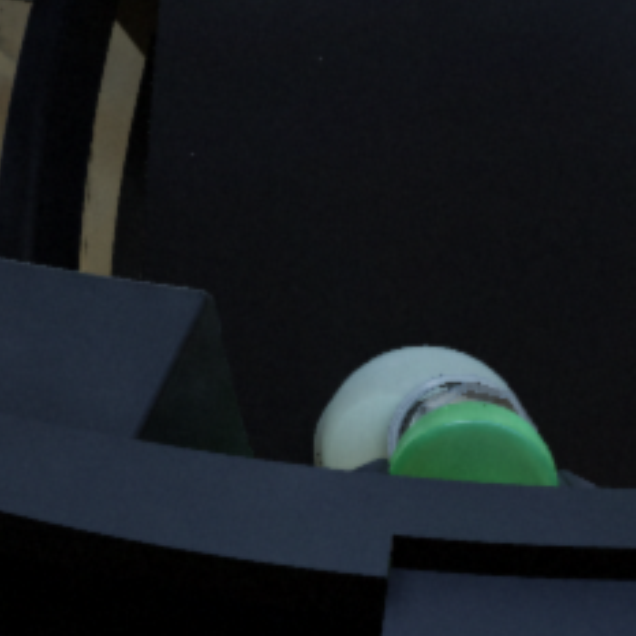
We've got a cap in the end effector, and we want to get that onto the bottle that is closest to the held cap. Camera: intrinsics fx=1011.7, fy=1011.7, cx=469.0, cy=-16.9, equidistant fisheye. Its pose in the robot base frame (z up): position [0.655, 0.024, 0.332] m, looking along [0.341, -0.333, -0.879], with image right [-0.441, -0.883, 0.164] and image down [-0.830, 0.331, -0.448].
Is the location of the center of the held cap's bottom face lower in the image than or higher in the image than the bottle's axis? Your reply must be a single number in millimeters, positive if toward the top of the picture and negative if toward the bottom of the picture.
-6.4
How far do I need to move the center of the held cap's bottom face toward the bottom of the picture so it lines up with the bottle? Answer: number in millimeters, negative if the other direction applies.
-6.4
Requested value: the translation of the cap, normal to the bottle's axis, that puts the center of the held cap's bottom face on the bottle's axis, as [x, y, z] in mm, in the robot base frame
[4.5, -5.2, 0.0]
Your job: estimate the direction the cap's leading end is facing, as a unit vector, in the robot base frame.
[0.09, -0.22, -0.97]
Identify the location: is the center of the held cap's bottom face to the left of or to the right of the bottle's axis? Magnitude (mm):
left, 2.6 mm
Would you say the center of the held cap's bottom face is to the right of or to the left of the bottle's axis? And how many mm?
left, 2.6 mm
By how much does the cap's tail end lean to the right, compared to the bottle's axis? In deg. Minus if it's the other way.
-8.8
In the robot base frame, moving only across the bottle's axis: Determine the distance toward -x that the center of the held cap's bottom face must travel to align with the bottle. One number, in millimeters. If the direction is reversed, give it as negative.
-4.5
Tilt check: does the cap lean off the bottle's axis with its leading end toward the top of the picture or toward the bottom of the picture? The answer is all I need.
up
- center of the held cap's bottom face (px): (471, 480)
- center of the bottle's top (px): (478, 441)
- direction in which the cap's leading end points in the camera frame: [-0.01, 0.29, 0.96]
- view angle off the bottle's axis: 10.0°
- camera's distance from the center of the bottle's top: 17.2 cm
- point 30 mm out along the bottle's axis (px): (516, 437)
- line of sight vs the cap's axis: 11.5°
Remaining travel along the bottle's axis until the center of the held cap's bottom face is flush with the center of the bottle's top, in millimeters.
Unclear when looking along the axis: roughly 0 to 17 mm. A look from the side would help.
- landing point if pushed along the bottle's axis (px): (462, 479)
